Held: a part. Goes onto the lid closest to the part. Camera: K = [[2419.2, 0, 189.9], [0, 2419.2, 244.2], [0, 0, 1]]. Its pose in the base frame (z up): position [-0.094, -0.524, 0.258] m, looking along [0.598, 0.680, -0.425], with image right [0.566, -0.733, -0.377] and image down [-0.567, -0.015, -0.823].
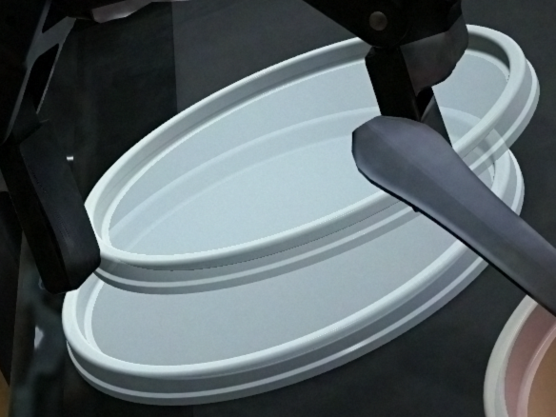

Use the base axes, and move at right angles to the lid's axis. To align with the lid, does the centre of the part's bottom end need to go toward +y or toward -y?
+y

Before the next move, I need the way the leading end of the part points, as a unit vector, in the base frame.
[-0.05, -0.04, -1.00]

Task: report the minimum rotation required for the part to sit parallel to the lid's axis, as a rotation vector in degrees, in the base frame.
[2, -3, 0]

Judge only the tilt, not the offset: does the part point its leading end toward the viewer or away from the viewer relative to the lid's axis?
toward

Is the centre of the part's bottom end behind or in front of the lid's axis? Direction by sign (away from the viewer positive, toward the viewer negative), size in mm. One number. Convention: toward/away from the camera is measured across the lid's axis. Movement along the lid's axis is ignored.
11.0

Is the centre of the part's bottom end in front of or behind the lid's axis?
behind

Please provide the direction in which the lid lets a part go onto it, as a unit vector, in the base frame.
[0.00, 0.00, -1.00]

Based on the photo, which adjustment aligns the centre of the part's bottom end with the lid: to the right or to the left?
left

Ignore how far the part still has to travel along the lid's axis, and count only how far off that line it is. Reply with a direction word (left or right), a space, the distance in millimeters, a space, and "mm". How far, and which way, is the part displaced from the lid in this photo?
right 13.0 mm
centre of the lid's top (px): (280, 230)
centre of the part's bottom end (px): (308, 164)
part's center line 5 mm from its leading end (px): (301, 147)
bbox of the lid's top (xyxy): [59, 102, 508, 374]
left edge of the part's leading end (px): (87, 258)
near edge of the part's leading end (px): (348, 250)
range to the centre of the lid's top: 59.8 cm
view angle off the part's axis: 69.1 deg
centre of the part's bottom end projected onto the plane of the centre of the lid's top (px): (320, 192)
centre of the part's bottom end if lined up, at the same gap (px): (267, 202)
